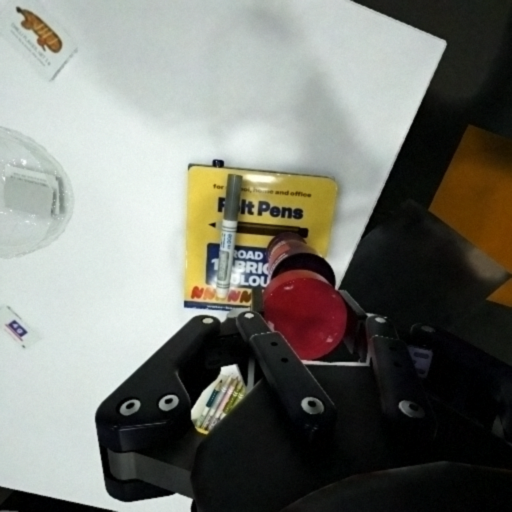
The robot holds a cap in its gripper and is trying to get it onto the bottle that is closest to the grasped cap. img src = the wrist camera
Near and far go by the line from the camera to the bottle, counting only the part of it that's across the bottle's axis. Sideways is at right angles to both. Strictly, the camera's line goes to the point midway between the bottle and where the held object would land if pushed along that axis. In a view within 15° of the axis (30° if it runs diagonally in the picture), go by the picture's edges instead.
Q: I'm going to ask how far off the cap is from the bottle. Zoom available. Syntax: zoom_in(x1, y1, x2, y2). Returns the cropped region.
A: zoom_in(230, 230, 380, 380)
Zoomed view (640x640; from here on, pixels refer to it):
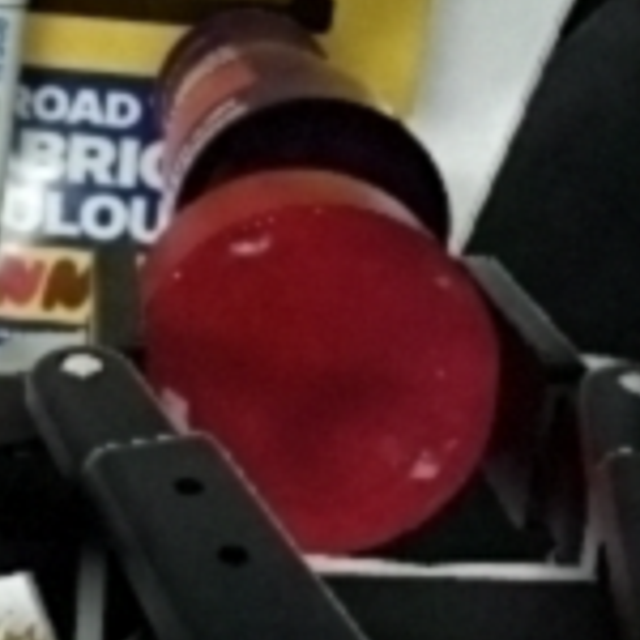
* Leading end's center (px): (291, 331)
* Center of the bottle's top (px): (323, 258)
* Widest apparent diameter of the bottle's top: 252 px
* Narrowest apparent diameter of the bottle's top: 229 px
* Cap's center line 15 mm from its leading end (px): (308, 372)
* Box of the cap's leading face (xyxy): [124, 168, 458, 485]
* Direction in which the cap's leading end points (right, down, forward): [0.00, -0.17, 0.99]
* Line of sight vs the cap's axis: 23 degrees
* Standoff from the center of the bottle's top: 21.6 mm
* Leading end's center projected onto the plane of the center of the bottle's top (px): (269, 272)
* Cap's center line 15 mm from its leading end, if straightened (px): (309, 382)
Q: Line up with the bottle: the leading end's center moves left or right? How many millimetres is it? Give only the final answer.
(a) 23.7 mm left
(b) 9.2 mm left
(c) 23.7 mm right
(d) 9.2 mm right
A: d
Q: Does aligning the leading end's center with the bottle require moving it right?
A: Yes
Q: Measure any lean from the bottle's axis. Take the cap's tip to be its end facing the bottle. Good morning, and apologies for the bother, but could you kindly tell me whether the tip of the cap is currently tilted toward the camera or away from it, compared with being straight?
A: Away
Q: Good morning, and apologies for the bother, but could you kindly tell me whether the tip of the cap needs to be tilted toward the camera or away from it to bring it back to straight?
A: Toward
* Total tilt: 5 degrees
